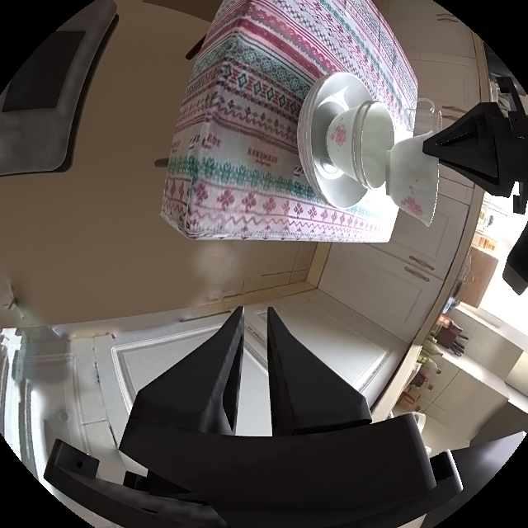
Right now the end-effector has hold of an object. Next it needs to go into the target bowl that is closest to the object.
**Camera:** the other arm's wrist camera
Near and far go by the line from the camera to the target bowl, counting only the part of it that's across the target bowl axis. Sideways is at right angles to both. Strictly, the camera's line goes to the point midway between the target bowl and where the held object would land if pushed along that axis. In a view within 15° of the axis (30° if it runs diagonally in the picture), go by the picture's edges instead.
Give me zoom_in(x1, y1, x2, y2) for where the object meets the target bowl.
zoom_in(290, 80, 520, 310)
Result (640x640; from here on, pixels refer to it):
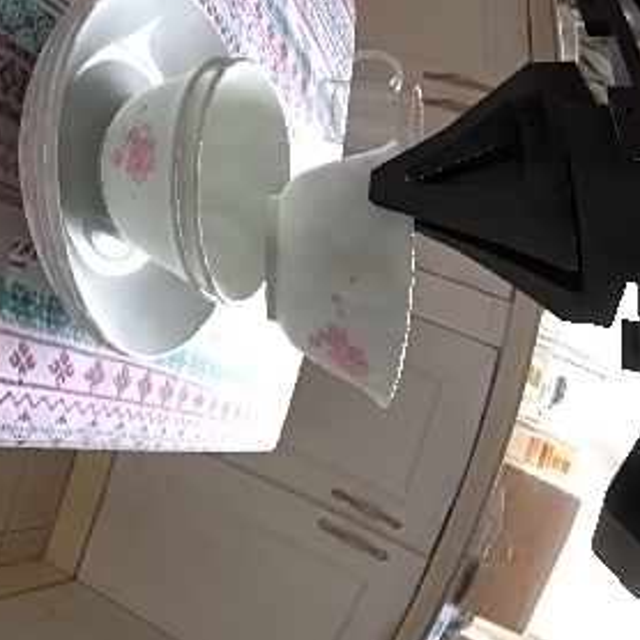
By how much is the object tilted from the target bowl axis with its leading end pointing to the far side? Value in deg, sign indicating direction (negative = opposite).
-14
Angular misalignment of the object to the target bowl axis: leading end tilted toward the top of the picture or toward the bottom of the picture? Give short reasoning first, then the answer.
Leading end at (271, 258)
50 mm back along its center line: (387, 273)
If it were straight, that would be at (384, 287)
The difference has a component of 12.9 px toward the top of the picture
At about 2.47 px/mm, that's 12.9 / 2.47 = 5.2 mm
Its back end leans asin(5.2 / 50) = 6° that way, so its leading end points toward the bottom of the picture
So: Down
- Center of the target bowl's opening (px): (252, 184)
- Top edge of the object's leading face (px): (271, 194)
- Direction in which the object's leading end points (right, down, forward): [-0.79, -0.21, 0.57]
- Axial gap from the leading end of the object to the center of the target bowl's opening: 11.3 mm
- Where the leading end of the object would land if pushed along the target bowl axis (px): (247, 252)
